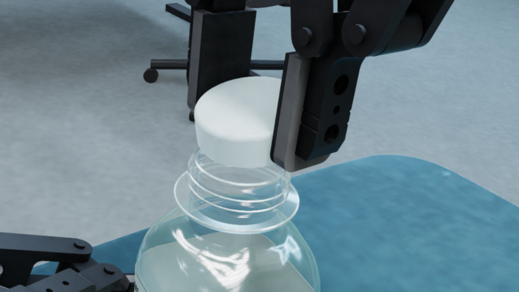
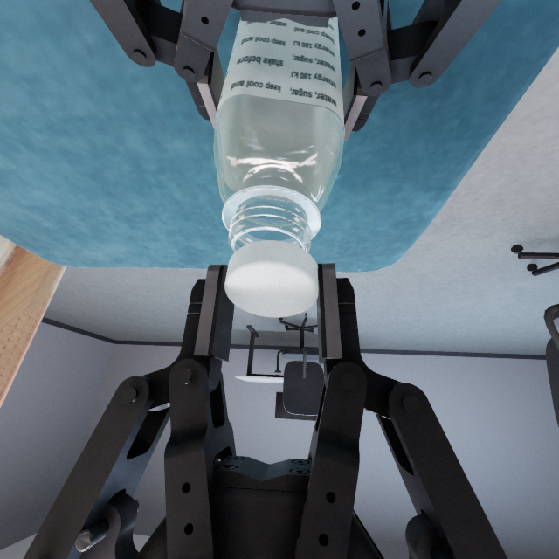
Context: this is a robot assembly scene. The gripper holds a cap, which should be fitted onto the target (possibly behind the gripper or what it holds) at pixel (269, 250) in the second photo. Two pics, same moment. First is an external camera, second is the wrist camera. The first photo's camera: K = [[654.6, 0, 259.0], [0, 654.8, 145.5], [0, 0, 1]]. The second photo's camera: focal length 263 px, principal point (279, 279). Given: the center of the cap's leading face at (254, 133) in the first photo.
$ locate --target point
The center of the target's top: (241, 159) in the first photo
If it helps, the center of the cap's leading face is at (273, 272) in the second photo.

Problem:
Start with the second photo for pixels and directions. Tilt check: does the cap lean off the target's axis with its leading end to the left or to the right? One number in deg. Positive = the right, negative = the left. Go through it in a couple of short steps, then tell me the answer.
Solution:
Leading end at (273, 272)
10 mm back along its center line: (271, 291)
If it were straight, that would be at (271, 294)
The difference has a component of 0.3 px to the left
At about 2.4 px/mm, that's 0.3 / 2.4 = 0.1 mm
Its tail end leans asin(0.1 / 10) = 1° that way, so its leading end points to the right
=> 1

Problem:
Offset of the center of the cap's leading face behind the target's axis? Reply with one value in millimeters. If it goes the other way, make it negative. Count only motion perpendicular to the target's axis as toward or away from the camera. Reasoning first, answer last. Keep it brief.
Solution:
The second photo: leading end at (273, 272), target at (269, 250)
The first photo: leading end at (254, 133), target at (241, 159)
Let g be the gap along the axis, d the offset away from the second photo's camera, and s the offset to the right in the second photo
s ≈ 2.6 mm
In the second photo it looks 9.6 mm out along the axis: 0.86 g + 0.51 d - 0.01 s = 9.6
In the first photo it looks 3.3 mm across the axis (right is positive): 0.83 d - 0.56 s = 3.3
Solving: g = 7.8 mm, d = 5.7 mm
=> 5.7

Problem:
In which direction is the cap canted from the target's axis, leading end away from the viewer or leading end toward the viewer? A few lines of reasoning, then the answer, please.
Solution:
Leading end at (273, 272)
10 mm back along its center line: (271, 291)
If it were straight, that would be at (271, 294)
The difference has a component of 2.0 px toward the viewer
At about 0.89 px/mm, that's 2.0 / 0.89 = 2.2 mm
Its tail end leans asin(2.2 / 10) = 13° that way, so its leading end points away from the viewer
=> Away
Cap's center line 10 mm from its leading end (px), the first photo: (251, 108)
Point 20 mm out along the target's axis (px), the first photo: (247, 106)
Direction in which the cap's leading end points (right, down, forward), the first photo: [0.07, 0.81, 0.59]
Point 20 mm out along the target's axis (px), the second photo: (265, 293)
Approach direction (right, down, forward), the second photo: [0.06, -0.91, 0.42]
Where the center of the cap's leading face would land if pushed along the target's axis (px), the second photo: (274, 257)
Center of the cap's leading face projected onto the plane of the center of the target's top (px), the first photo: (251, 152)

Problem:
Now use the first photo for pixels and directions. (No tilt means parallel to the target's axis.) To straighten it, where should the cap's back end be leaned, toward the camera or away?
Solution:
It should be leaned away from the camera.
